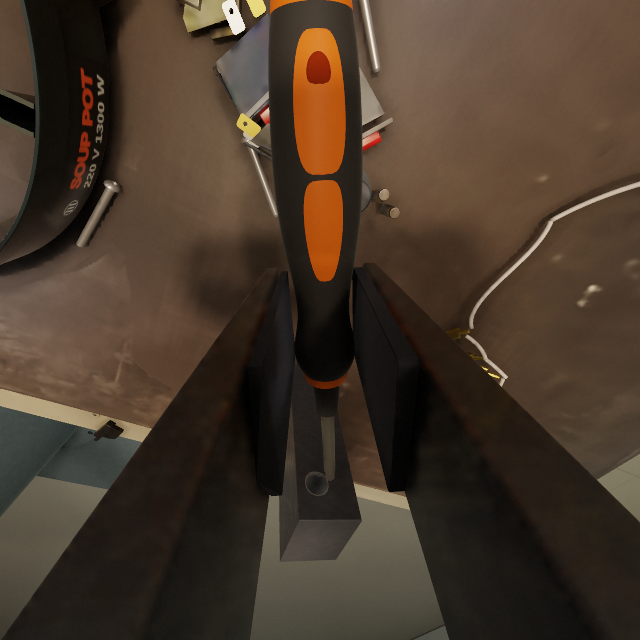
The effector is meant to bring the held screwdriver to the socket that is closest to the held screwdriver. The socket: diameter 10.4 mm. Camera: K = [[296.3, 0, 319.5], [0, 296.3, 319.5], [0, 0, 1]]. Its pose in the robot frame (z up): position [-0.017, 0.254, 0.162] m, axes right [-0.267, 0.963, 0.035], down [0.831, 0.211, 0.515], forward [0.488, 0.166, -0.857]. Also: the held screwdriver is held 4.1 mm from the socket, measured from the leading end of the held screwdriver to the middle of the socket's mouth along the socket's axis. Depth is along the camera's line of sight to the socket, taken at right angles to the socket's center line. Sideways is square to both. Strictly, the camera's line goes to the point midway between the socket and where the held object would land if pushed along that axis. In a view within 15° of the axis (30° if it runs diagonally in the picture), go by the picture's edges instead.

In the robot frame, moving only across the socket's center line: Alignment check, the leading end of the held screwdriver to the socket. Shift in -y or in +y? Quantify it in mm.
-y, 5.1 mm
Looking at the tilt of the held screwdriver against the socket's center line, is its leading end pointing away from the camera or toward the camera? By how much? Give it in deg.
Away, 9°
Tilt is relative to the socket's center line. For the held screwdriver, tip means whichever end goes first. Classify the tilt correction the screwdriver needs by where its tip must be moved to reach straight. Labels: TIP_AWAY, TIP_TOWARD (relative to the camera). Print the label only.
TIP_TOWARD
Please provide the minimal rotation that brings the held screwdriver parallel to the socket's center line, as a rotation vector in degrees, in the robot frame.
[0, -1, -18]
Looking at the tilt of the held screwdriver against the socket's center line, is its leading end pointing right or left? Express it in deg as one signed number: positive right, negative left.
16
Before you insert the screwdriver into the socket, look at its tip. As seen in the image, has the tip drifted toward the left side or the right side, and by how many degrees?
The right side, 16 degrees
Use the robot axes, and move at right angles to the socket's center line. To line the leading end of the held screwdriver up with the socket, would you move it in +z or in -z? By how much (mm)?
-z, 0.2 mm
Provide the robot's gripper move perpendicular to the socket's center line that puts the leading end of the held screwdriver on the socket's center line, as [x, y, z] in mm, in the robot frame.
[0.0, -5.1, -0.2]
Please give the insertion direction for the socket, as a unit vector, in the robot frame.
[1.00, 0.00, 0.00]
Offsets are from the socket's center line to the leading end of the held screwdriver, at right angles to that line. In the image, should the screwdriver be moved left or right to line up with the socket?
Left
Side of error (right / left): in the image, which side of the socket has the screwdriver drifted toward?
Right
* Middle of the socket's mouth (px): [316, 483]
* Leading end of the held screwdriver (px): [330, 480]
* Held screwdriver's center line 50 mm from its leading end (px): [326, 402]
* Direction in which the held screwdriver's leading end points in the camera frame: [0.04, 0.85, 0.52]
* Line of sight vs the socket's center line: 34°
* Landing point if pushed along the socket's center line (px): [327, 485]
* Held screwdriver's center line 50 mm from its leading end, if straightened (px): [368, 403]
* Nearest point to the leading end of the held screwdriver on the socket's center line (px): [319, 478]
